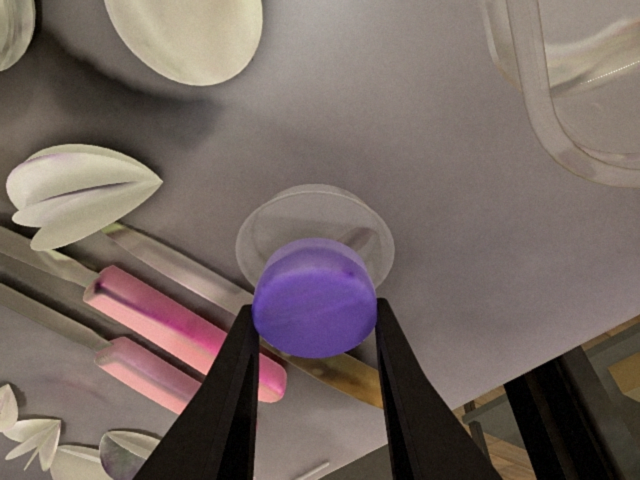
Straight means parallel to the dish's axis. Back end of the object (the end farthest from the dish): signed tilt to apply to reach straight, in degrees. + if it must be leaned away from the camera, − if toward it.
7°
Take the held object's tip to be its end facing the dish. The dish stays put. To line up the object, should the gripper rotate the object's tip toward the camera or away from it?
Rotate the tip 7° toward the camera.
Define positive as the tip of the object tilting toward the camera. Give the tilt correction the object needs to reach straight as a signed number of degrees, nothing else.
7
